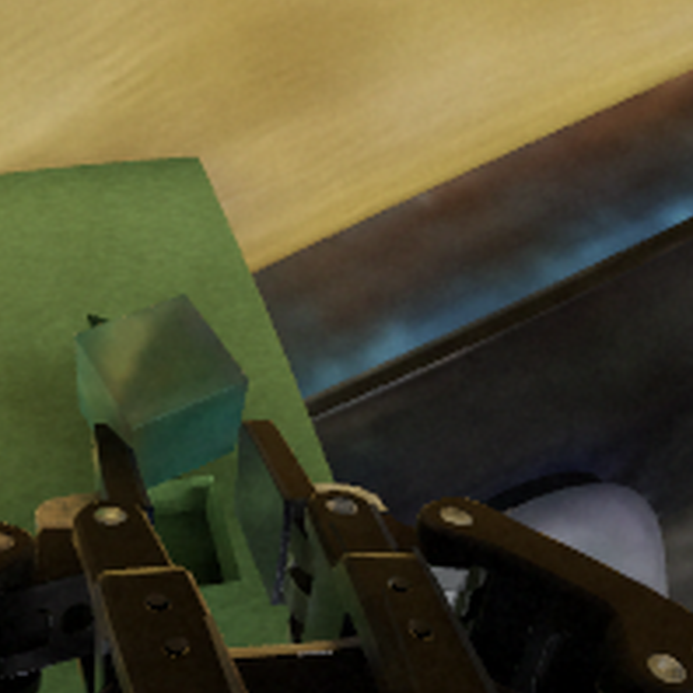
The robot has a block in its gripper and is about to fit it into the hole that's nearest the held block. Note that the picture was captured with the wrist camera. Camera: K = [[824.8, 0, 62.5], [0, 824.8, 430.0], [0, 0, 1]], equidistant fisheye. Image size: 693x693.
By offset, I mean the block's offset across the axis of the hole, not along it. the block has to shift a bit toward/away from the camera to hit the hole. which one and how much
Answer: toward, 16.1 mm

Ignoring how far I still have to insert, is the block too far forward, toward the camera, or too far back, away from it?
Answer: It's too far back.

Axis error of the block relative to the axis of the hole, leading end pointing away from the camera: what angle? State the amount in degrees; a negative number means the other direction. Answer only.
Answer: 3

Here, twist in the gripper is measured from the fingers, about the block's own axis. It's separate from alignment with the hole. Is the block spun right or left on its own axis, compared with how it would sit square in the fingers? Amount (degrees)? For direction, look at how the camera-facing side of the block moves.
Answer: Right, 22°

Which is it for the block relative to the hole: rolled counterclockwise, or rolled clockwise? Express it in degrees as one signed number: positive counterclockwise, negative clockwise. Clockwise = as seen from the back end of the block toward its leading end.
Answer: 16

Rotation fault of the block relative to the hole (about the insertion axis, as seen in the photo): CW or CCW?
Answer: CCW

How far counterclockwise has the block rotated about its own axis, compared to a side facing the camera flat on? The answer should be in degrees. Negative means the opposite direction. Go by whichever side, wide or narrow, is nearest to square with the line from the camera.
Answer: 31

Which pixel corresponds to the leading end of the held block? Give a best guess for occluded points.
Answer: (156, 429)

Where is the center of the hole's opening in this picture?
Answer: (166, 534)

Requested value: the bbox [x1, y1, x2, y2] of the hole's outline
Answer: [95, 474, 241, 599]

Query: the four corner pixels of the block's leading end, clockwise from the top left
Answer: (78, 408), (178, 368), (235, 451), (130, 497)

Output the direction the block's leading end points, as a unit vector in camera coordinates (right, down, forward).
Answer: [0.06, 0.56, 0.83]

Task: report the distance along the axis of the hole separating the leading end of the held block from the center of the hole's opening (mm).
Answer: 16.4 mm

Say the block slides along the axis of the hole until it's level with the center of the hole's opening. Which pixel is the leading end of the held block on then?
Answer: (151, 472)
